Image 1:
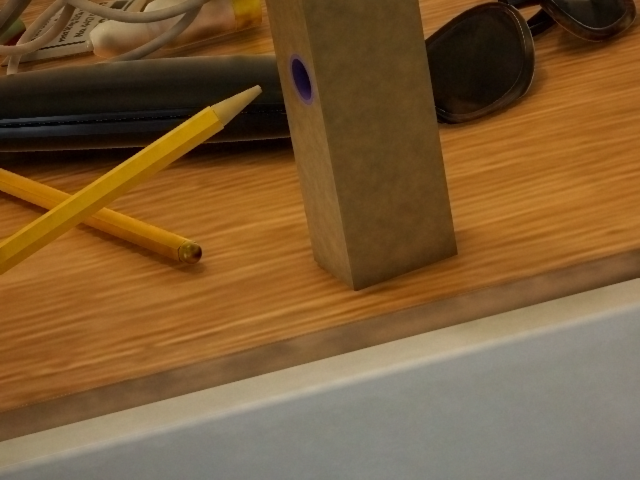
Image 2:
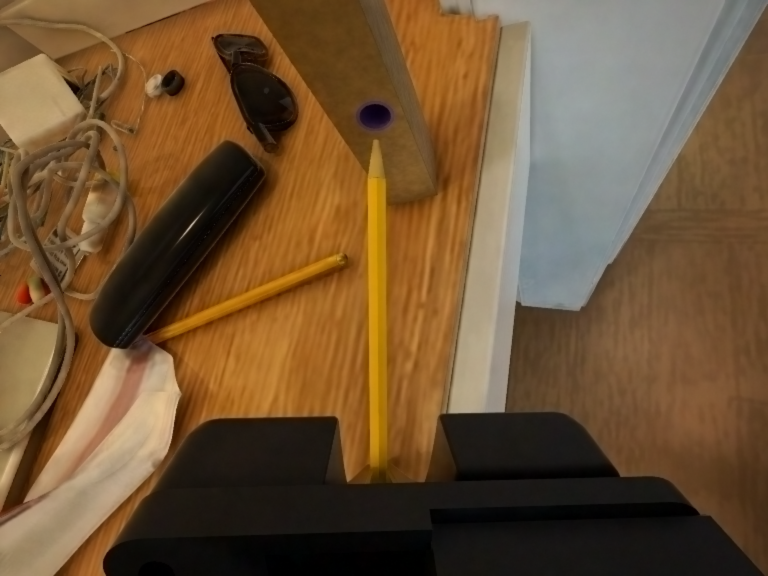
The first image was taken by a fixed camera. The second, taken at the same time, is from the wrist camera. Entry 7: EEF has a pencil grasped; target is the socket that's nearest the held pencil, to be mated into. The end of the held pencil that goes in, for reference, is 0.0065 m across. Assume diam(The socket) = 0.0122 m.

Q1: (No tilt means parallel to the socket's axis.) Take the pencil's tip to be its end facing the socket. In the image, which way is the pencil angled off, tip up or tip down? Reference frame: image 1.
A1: Tip up

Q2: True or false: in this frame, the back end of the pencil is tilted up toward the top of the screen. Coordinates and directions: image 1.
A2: False

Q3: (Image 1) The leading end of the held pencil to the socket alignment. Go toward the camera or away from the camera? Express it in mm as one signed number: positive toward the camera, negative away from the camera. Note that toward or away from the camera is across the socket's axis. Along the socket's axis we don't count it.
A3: -1.4

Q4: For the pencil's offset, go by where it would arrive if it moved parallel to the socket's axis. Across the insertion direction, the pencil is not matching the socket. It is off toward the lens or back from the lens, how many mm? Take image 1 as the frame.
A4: Toward the lens, 1.4 mm.

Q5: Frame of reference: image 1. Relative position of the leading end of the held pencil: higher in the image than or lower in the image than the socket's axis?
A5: higher

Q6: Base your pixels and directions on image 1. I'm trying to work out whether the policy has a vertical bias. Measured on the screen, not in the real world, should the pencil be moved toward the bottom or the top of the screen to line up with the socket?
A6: Bottom

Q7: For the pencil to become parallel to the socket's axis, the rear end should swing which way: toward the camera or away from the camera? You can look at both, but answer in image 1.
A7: toward

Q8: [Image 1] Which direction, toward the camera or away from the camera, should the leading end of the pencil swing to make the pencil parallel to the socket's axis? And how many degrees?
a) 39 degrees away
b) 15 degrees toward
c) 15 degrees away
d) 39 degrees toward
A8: c

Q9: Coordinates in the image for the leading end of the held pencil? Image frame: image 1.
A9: (260, 88)

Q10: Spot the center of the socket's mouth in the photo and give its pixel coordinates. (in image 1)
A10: (301, 79)

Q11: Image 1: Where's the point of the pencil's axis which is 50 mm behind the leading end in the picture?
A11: (109, 186)

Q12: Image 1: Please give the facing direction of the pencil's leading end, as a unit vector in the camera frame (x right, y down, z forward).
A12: [0.83, -0.55, 0.04]

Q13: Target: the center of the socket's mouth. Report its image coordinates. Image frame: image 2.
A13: (375, 116)

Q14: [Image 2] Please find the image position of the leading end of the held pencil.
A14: (376, 140)

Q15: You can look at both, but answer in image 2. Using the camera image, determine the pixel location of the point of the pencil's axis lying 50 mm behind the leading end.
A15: (377, 274)

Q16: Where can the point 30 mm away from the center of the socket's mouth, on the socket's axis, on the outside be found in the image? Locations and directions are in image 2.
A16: (376, 182)

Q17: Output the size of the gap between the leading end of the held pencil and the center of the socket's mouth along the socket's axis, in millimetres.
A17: 12.9 mm

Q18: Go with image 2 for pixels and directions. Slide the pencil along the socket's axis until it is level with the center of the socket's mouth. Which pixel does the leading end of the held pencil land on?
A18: (375, 113)

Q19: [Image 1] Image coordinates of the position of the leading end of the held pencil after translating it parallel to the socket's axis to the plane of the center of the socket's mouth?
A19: (301, 74)

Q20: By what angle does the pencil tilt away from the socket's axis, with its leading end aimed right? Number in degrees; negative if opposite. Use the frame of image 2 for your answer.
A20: 1

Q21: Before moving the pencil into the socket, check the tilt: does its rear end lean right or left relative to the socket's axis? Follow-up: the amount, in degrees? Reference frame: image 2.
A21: left, 1 degree
